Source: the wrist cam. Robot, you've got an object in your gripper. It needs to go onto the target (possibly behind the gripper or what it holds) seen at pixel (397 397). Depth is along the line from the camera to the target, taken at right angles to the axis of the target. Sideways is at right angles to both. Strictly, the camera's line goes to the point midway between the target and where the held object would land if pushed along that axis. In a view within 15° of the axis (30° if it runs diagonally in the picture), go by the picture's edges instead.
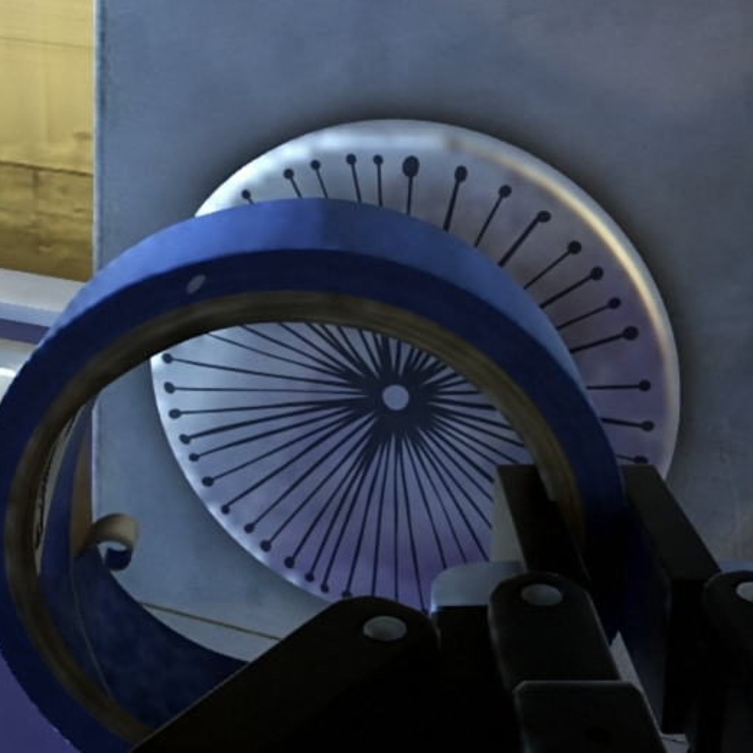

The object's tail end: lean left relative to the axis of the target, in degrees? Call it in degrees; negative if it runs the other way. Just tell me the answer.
-14
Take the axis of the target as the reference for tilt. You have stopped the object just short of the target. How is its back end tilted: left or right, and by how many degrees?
Right, 14°
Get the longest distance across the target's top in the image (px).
544 px
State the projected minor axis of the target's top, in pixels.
481 px
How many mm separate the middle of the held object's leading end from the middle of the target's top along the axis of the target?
34.9 mm
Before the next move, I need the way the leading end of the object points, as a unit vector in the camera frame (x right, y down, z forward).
[-0.02, -0.34, 0.94]
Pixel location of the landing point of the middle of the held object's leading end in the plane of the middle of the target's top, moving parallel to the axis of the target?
(365, 392)
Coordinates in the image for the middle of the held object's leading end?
(309, 480)
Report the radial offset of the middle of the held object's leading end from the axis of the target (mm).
6.3 mm
